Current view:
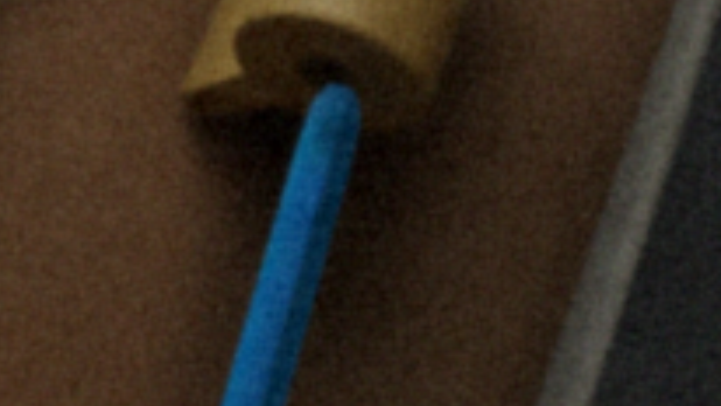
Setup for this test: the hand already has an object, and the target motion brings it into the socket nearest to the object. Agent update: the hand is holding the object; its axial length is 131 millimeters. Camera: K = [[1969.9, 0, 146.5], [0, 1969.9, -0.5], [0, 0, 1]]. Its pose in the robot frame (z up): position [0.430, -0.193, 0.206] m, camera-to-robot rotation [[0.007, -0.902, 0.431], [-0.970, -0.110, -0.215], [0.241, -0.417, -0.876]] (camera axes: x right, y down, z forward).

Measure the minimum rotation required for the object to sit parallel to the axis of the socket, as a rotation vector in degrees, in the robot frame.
[1, 4, -6]

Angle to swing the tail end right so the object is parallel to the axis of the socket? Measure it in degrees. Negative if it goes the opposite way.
-5.1

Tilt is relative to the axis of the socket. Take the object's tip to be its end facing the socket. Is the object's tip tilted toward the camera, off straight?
Yes.

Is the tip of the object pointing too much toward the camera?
Yes

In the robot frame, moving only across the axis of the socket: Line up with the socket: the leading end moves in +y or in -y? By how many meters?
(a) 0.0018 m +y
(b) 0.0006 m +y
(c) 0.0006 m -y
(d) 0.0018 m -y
a

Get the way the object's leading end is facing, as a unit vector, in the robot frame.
[0.96, -0.28, 0.07]

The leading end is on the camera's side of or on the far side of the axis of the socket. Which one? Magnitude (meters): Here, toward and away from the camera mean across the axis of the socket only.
0.0004 m to the far side

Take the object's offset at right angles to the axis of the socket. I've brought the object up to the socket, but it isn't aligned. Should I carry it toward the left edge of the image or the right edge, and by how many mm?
The left edge, 1.9 mm

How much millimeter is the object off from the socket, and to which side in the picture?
1.9 mm to the right

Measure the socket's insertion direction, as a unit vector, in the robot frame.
[0.93, -0.37, 0.00]
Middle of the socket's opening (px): (328, 75)
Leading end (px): (342, 90)
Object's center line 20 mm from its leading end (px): (290, 271)
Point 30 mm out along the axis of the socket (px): (224, 335)
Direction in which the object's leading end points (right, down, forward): [0.29, -0.86, 0.41]

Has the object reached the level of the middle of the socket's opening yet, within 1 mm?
Yes
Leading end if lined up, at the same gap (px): (326, 81)
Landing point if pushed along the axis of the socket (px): (344, 84)
